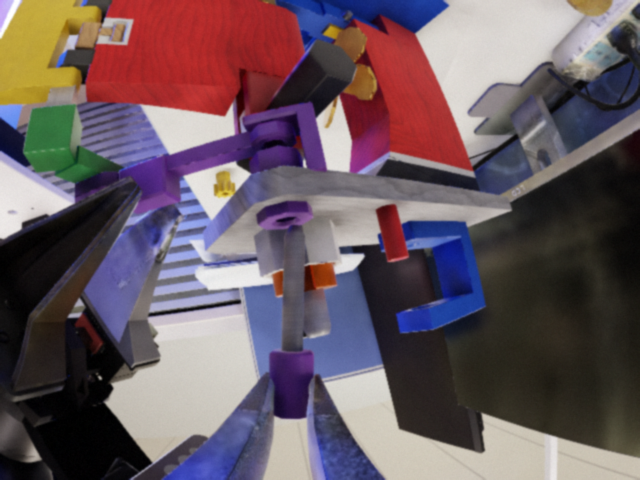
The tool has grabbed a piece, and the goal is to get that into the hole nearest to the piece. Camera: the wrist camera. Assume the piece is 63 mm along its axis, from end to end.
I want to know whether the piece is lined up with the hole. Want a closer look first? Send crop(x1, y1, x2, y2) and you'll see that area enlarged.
crop(220, 170, 370, 320)
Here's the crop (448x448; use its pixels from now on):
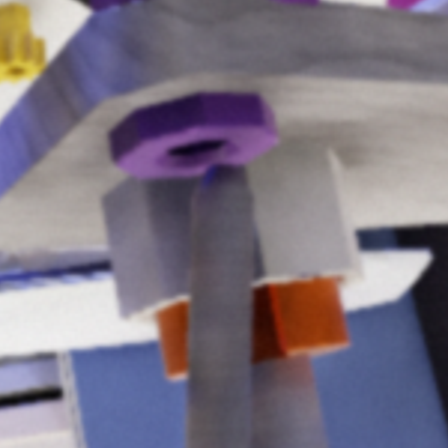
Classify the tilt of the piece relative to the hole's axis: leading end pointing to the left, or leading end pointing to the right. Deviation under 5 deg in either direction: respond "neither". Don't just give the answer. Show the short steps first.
Leading end at (224,167)
20 mm back along its center line: (219,344)
If it were straight, that would be at (256,341)
The difference has a component of 37.3 px to the left
At about 9.15 px/mm, that's 37.3 / 9.15 = 4.1 mm
Its tail end leans asin(4.1 / 20) = 12° that way, so its leading end points to the right
Answer: right
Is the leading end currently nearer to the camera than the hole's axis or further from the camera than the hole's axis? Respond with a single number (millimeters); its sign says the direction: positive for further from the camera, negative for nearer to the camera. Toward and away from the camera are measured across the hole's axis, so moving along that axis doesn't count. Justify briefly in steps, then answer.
Leading end at (224,167), hole at (197,154)
Gap along the axis ≈ 2.2 mm
Pushed straight in, it lands at (221,148)
Its miss has a component of 1.5 px nearer to the camera
Scale that way ≈ 2.4 px/mm
Offset = 1.5 / 2.4 = 0.6 mm
Answer: -0.6
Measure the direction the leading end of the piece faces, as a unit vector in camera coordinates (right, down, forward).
[0.01, -0.98, 0.21]
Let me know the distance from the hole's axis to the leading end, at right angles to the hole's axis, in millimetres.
2.9
